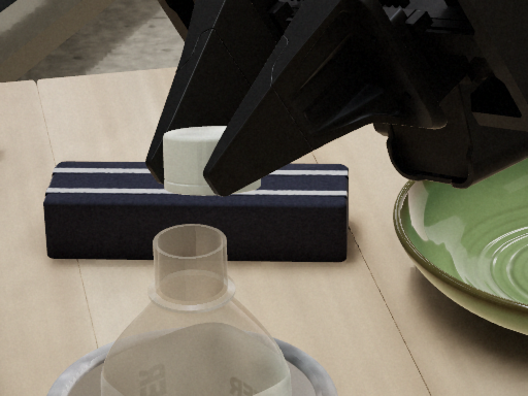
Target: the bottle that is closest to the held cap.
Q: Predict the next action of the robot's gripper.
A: Tilt the held cap's top 17.6° toward the viewer, pivoting on its bottom. Move the held cap 8.4 mm to the left and 7.3 mm toward the viewer. Then guide it straight on.
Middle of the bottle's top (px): (189, 240)
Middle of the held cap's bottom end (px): (212, 187)
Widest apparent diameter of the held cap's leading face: 96 px
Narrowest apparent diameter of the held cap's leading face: 15 px
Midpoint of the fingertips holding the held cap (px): (177, 178)
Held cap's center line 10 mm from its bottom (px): (211, 158)
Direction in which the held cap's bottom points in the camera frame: [0.03, 0.99, 0.16]
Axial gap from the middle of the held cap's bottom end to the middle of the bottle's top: 16.0 mm
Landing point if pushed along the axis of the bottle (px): (214, 229)
